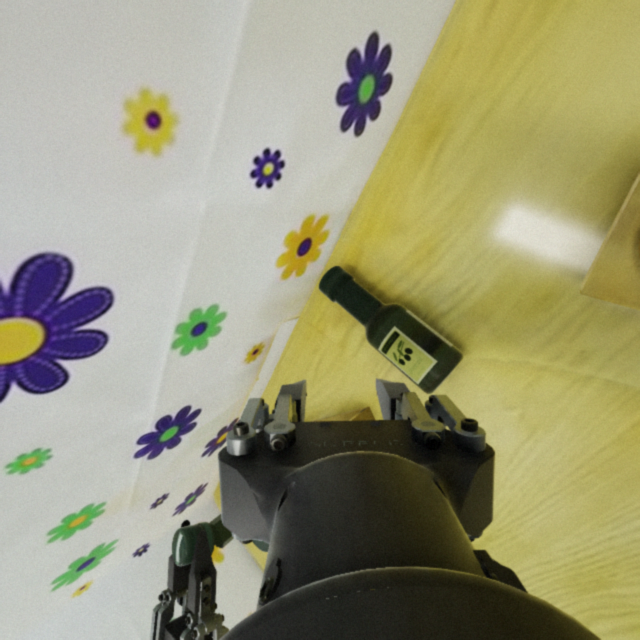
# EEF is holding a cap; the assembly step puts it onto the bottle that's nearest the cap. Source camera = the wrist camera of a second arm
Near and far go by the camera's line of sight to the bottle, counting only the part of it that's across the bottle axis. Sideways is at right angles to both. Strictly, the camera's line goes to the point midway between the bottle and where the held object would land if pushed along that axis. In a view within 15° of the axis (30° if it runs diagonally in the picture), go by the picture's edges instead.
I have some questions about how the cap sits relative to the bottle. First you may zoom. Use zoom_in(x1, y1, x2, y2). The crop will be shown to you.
zoom_in(150, 480, 250, 580)
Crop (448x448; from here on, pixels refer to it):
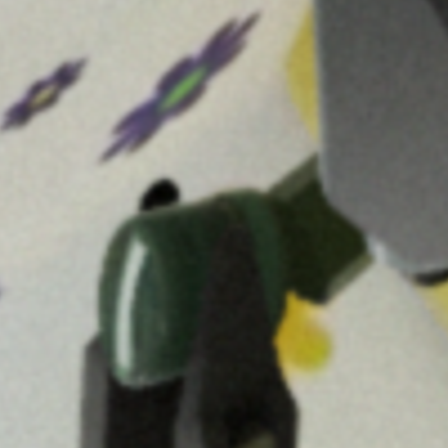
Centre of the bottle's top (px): (291, 250)
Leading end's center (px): (256, 267)
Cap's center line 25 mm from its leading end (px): (146, 296)
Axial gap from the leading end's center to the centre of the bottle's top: 7 mm
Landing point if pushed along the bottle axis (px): (281, 247)
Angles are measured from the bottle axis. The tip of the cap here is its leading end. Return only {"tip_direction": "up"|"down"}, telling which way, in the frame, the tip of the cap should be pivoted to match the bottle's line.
{"tip_direction": "up"}
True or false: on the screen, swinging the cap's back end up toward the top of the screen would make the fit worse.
True
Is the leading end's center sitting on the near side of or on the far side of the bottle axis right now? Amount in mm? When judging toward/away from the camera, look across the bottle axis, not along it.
Unclear from this view: probably between 1 mm to the far side and 11 mm to the far side. A closer look or another angle would help.
